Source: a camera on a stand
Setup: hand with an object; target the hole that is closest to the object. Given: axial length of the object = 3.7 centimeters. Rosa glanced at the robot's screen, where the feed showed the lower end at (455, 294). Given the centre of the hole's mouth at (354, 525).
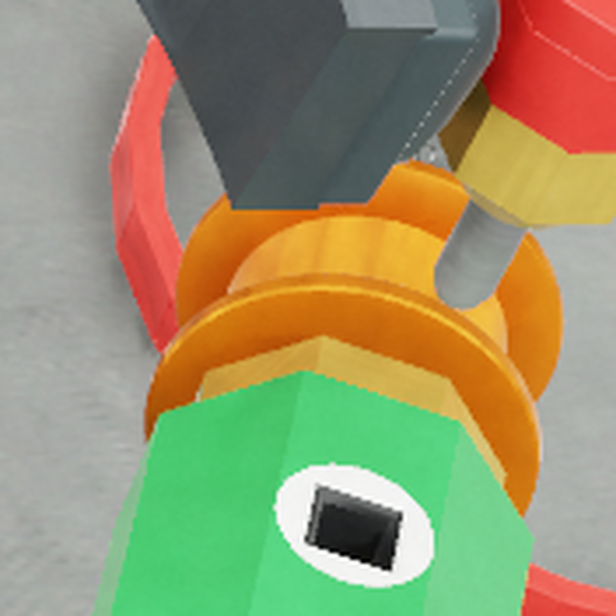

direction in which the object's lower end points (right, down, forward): [-0.31, 0.61, 0.72]

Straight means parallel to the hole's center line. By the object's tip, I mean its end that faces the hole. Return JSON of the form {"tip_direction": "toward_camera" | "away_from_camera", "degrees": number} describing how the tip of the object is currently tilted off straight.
{"tip_direction": "away_from_camera", "degrees": 2.4}

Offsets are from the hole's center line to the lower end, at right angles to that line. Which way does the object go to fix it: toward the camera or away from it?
Toward the camera, 0.8 mm.

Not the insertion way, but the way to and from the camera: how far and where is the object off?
0.8 mm too far from the camera
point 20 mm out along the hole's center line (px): (434, 347)
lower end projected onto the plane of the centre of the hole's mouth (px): (355, 518)
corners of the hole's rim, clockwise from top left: (321, 483), (400, 511), (388, 567), (308, 540)
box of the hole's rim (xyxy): [308, 483, 400, 567]
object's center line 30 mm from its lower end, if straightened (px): (584, 7)
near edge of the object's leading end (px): (447, 313)
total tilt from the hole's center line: 3.8 deg
